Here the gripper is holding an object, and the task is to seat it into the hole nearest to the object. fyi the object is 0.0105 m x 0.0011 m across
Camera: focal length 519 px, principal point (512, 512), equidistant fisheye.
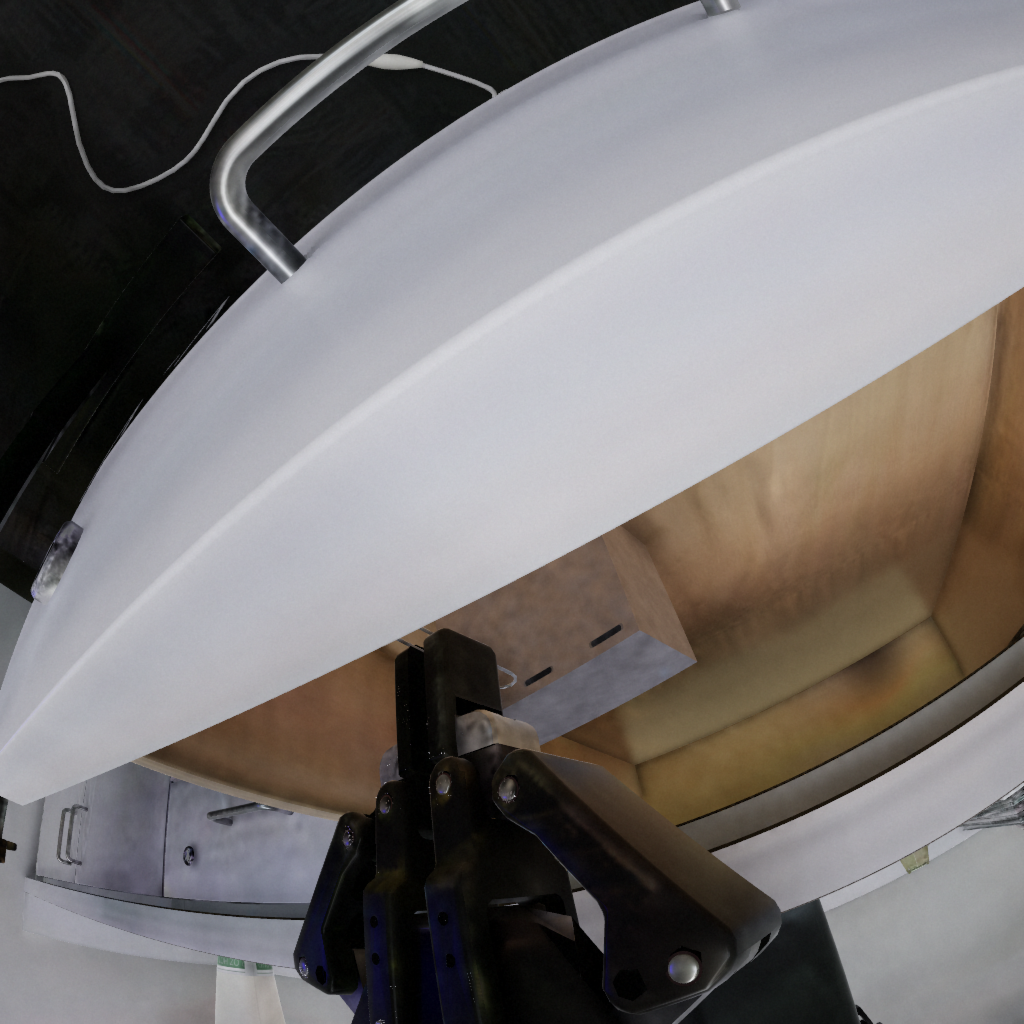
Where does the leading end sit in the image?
(512, 685)
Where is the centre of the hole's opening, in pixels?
(538, 676)
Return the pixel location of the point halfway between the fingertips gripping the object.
(443, 650)
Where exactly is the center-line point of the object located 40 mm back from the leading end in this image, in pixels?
(413, 637)
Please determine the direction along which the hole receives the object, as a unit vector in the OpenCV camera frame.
[0.67, 0.44, 0.60]
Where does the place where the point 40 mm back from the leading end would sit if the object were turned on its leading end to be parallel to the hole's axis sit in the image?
(412, 651)
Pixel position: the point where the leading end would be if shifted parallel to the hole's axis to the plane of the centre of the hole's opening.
(532, 691)
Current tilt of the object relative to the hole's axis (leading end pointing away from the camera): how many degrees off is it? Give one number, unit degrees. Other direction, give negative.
-4
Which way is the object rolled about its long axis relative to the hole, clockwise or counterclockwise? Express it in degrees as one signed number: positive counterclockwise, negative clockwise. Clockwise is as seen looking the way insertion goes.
0
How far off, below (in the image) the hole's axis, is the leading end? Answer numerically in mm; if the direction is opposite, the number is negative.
5.4
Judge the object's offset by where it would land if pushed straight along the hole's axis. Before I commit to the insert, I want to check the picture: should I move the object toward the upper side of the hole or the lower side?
Move it toward the upper side in the picture.
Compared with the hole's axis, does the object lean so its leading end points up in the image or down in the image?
down
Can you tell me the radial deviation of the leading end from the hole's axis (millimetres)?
5.4 mm
